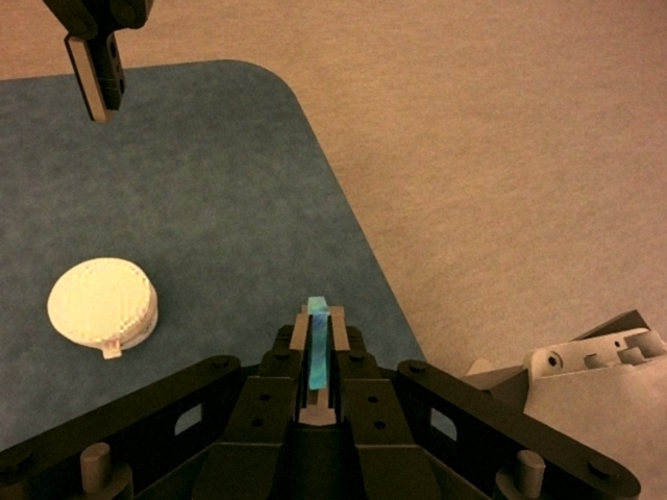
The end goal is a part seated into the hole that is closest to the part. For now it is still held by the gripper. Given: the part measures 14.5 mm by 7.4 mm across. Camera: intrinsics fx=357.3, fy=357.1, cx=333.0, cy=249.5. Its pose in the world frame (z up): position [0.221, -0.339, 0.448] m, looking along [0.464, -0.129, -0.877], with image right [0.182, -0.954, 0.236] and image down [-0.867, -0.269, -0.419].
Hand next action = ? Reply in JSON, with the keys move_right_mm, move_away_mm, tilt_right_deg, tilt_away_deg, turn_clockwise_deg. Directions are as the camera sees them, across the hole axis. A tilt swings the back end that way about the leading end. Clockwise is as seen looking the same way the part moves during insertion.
{"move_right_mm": -2.0, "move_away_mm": 4.8, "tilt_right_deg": 1, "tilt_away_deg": -1, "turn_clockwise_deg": 10}
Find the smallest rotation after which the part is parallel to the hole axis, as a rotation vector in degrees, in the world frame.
[1, -1, -1]
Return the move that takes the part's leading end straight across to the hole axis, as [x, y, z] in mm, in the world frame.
[3.5, 1.9, -3.4]
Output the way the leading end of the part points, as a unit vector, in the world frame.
[-0.63, -0.25, -0.74]
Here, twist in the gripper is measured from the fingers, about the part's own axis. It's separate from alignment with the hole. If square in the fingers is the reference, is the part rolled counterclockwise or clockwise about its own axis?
Counterclockwise
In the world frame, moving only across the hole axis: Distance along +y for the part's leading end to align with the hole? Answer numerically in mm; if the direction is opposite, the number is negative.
1.9
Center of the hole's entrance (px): (310, 392)
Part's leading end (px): (315, 378)
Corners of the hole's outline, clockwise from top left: (302, 380), (319, 380), (319, 405), (300, 404)
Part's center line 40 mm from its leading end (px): (318, 308)
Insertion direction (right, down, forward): [-0.08, 0.91, 0.40]
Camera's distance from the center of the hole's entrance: 20.0 cm
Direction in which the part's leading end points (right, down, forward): [-0.05, 0.92, 0.39]
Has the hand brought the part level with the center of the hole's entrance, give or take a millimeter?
No
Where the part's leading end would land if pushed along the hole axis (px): (313, 399)
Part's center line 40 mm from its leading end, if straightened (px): (320, 309)
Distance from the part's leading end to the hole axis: 5.3 mm
